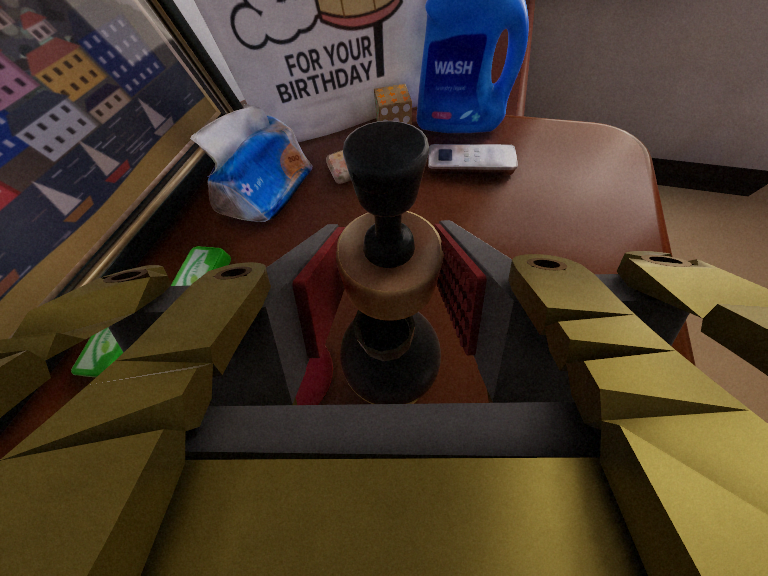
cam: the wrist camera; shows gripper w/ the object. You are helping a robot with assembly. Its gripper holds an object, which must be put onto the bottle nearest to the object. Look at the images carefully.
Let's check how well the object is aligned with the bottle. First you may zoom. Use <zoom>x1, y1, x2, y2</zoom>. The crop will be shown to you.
<zoom>250, 100, 560, 410</zoom>
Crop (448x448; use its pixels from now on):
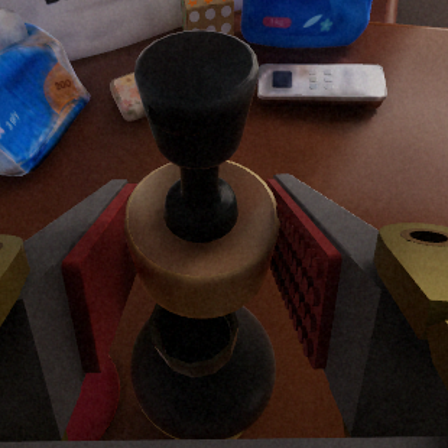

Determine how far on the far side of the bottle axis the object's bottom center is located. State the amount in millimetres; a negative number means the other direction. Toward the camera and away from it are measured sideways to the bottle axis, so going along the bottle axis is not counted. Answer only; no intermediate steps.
+7.4

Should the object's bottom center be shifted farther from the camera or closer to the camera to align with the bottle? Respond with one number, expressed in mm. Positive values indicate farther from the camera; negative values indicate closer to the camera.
-7.4

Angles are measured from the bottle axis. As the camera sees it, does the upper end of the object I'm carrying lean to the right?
Yes

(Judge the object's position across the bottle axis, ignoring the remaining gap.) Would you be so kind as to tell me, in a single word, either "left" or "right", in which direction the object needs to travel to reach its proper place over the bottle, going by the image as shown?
left

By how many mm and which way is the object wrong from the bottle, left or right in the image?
5.9 mm right

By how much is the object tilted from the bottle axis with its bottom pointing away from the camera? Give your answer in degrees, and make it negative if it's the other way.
-2.4
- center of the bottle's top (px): (193, 322)
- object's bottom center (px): (202, 259)
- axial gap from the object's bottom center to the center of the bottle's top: 31.7 mm
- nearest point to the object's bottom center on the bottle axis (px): (185, 286)
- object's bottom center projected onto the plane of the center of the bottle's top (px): (206, 300)
